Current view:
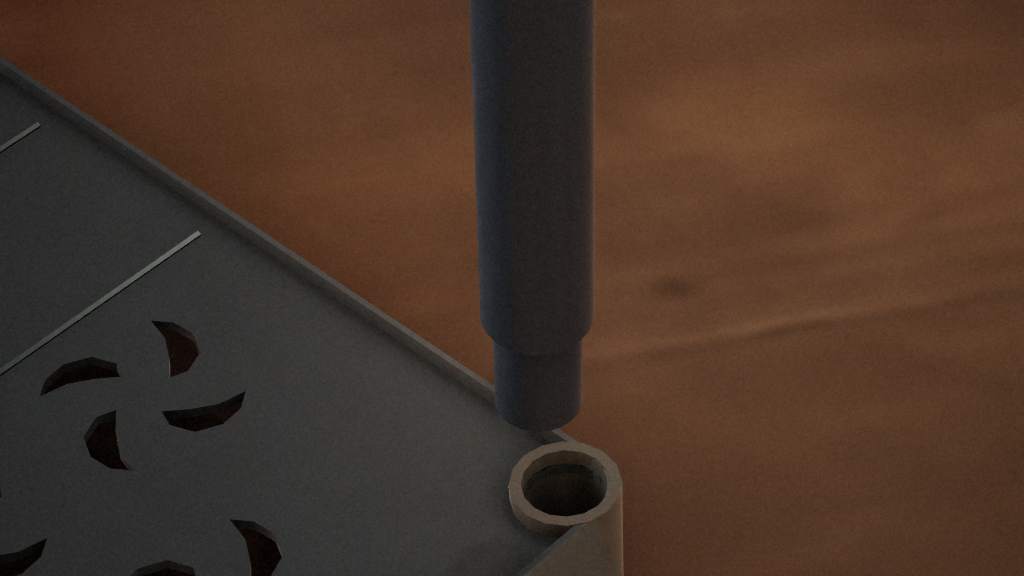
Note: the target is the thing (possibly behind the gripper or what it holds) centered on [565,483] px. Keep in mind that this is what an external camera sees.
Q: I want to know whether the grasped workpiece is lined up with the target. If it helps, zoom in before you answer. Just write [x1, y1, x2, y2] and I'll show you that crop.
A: [280, 6, 850, 576]
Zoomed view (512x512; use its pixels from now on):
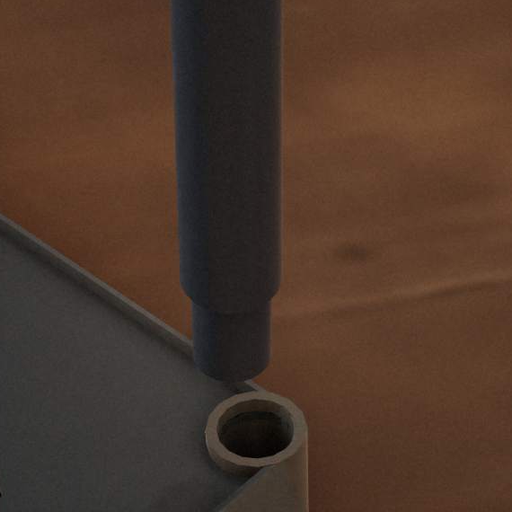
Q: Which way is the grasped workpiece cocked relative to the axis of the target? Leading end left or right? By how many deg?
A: left, 1°
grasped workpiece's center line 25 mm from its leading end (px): [230, 243]
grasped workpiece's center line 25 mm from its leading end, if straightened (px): [227, 239]
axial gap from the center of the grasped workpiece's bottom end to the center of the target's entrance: 20.2 mm
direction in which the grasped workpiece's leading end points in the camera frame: [0.02, 0.69, 0.73]
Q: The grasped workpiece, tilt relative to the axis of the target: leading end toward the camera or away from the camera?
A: away
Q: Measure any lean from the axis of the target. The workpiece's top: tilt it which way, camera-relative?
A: Away from the camera.
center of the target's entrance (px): [256, 428]
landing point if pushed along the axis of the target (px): [235, 437]
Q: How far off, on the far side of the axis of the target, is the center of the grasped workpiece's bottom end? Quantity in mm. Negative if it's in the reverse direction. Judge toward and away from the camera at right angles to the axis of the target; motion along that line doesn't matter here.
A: -1.9
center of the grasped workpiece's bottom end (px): [232, 352]
